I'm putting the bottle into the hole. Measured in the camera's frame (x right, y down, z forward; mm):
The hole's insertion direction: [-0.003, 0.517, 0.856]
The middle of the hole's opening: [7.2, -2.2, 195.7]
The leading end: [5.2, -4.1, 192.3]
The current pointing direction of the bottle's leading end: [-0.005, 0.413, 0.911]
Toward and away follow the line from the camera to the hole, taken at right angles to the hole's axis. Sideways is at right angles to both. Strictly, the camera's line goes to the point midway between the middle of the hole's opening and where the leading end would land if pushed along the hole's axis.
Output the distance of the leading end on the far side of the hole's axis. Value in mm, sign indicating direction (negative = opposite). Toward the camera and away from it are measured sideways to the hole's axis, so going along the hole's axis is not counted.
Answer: -0.3
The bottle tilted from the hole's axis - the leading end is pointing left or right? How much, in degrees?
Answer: Left, 1°
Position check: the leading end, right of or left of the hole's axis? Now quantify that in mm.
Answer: Left, 2.0 mm
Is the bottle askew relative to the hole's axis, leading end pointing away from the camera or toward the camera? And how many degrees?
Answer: Away, 7°
